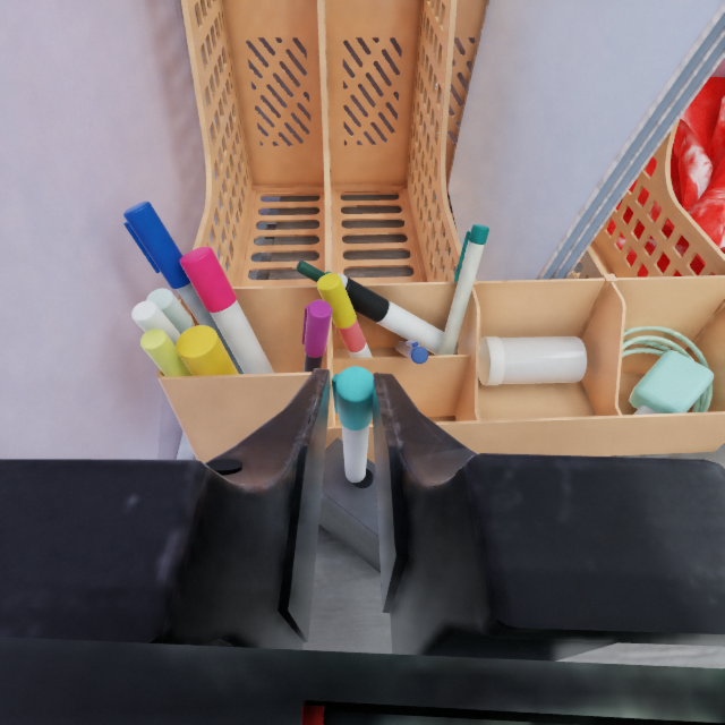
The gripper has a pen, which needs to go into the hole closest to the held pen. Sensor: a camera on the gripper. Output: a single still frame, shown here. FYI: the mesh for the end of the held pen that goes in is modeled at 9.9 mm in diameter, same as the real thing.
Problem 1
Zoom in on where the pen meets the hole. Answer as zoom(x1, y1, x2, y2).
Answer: zoom(310, 370, 430, 490)
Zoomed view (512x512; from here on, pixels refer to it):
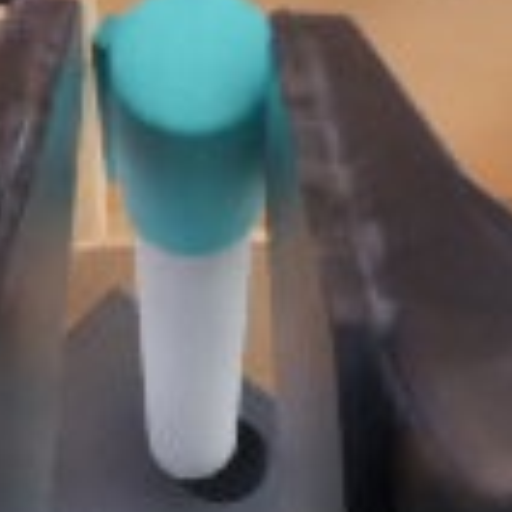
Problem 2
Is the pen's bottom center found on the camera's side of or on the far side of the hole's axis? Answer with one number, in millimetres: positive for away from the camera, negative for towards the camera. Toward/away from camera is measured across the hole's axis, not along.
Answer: 0.4
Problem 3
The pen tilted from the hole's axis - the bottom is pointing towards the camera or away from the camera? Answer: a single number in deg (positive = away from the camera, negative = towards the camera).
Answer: 14
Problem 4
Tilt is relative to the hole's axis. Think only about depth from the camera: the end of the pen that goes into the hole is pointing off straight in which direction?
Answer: Away from the camera
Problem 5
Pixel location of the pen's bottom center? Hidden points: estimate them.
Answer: (192, 438)
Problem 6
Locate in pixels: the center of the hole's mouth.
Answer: (221, 458)
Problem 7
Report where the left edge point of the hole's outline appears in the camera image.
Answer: (172, 458)
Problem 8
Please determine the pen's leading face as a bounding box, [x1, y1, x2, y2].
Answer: [148, 395, 235, 481]
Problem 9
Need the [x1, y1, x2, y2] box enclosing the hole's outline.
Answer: [172, 415, 269, 503]
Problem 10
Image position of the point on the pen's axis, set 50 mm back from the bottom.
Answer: (192, 305)
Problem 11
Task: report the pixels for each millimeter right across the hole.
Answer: 8.6
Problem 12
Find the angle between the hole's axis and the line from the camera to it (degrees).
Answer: 28 degrees
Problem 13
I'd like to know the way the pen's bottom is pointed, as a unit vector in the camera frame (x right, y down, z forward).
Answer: [-0.01, 0.45, 0.89]
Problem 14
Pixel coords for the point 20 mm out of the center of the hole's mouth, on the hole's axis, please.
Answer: (223, 371)
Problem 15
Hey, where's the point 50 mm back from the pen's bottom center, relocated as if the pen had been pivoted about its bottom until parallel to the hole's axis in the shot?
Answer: (193, 187)
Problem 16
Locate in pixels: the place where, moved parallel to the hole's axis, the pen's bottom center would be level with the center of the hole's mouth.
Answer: (191, 455)
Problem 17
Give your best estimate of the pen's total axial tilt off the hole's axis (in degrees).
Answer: 14 degrees
